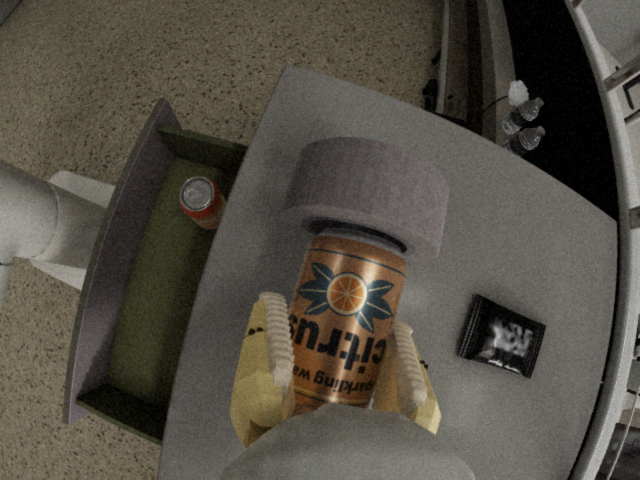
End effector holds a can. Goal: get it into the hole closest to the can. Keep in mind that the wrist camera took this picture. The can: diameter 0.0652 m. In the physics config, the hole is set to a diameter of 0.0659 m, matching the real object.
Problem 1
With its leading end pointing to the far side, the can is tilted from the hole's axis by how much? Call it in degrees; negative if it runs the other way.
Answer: -0.4
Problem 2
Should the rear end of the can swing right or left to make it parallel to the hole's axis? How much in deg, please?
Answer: right, 0.4°
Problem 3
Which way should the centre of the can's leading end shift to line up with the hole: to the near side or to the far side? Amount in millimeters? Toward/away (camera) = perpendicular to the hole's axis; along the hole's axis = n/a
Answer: Hard to tell from this view: probably between 2.0 mm to the near side and 10.0 mm to the far side. I'd look again from closer, or from another side.
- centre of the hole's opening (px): (357, 239)
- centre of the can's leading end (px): (361, 241)
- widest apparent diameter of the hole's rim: 100 px
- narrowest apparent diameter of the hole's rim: 24 px
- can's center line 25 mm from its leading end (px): (351, 279)
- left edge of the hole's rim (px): (309, 226)
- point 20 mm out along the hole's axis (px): (350, 268)
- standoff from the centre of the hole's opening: 2.1 mm
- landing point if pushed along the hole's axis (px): (362, 238)
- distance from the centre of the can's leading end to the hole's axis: 5.0 mm
